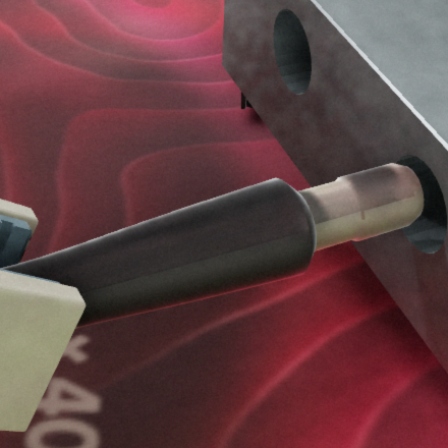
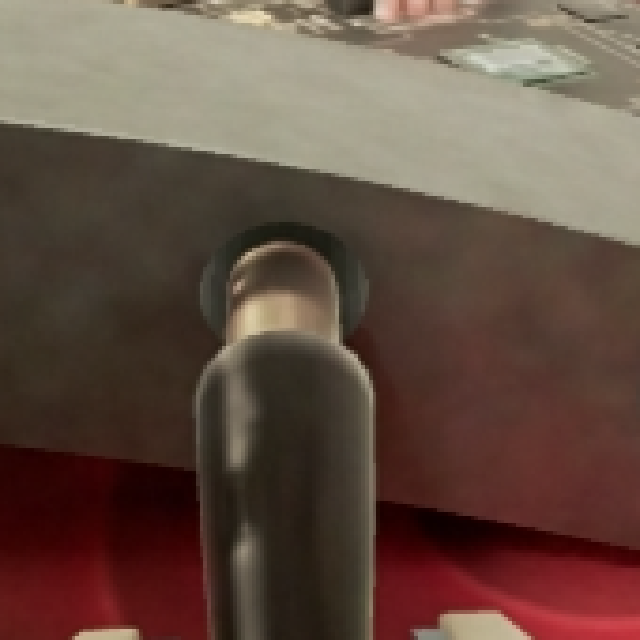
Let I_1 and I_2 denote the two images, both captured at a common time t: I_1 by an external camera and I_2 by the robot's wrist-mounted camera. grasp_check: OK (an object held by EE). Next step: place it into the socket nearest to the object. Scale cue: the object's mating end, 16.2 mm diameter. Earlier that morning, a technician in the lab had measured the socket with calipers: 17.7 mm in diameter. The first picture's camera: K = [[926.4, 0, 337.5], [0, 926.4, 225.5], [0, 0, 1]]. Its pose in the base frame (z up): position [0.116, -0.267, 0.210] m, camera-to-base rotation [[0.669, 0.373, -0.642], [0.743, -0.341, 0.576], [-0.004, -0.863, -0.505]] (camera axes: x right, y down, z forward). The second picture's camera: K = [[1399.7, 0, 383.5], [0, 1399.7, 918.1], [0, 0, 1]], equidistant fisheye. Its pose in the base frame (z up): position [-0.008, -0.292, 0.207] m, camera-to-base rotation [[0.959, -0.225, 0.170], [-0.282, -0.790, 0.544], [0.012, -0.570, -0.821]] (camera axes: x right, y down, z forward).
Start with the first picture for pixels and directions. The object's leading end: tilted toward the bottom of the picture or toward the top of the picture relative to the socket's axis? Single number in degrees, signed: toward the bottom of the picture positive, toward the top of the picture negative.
0
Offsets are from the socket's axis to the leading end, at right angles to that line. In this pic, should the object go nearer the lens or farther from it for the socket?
Farther
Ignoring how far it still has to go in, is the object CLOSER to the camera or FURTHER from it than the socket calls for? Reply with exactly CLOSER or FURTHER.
CLOSER
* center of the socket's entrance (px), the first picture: (418, 204)
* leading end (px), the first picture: (409, 191)
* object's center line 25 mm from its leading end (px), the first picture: (278, 228)
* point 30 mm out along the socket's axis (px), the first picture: (261, 248)
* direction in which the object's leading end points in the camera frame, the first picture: [0.88, -0.25, 0.41]
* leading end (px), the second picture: (281, 279)
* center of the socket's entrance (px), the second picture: (283, 294)
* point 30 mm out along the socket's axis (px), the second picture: (284, 457)
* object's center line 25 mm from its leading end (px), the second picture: (282, 412)
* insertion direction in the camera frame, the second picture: [-0.06, -0.82, 0.57]
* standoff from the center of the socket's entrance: 1.9 mm
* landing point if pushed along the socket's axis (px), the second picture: (281, 271)
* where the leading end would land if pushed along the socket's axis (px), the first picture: (418, 189)
